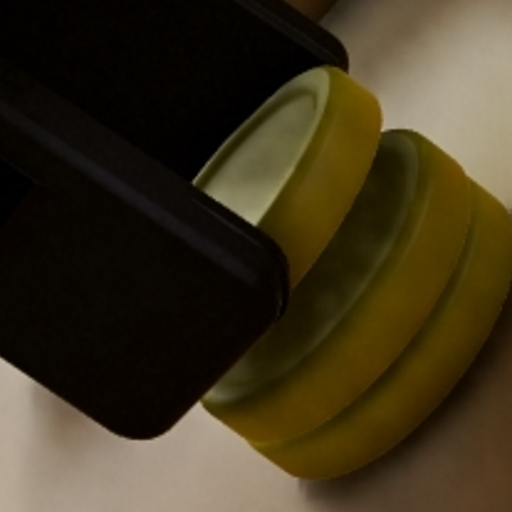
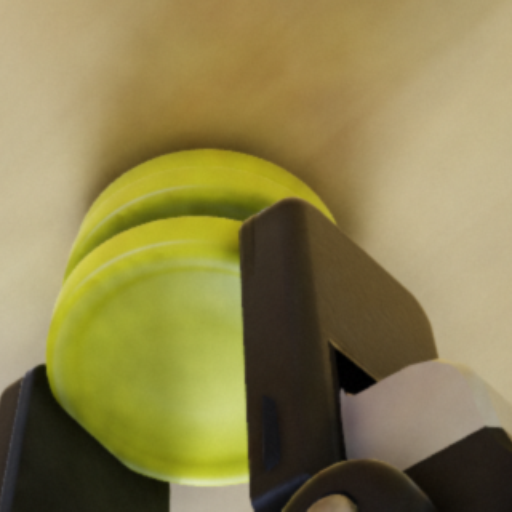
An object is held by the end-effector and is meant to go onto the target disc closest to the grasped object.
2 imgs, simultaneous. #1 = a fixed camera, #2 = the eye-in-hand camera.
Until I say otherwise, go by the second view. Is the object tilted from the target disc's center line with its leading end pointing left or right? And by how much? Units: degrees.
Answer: 0 degrees
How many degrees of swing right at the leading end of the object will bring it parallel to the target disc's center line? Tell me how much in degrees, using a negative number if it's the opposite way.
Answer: 0
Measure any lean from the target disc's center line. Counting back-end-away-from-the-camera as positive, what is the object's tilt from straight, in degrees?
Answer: 4 degrees
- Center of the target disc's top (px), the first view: (300, 264)
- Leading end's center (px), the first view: (269, 238)
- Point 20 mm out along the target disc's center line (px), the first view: (128, 136)
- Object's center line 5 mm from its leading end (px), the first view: (226, 206)
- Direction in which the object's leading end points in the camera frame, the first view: [0.81, 0.59, 0.06]
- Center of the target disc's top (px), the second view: (205, 317)
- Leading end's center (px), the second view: (201, 339)
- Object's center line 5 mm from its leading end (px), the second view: (199, 370)
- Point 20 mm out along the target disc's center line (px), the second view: (199, 438)
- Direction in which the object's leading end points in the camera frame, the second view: [0.09, -0.47, 0.88]
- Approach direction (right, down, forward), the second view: [0.08, -0.42, 0.90]
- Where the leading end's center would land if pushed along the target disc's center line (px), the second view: (202, 319)
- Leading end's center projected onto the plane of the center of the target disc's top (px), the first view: (300, 262)
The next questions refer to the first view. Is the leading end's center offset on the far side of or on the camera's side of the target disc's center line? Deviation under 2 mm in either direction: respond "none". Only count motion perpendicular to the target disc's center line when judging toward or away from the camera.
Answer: none
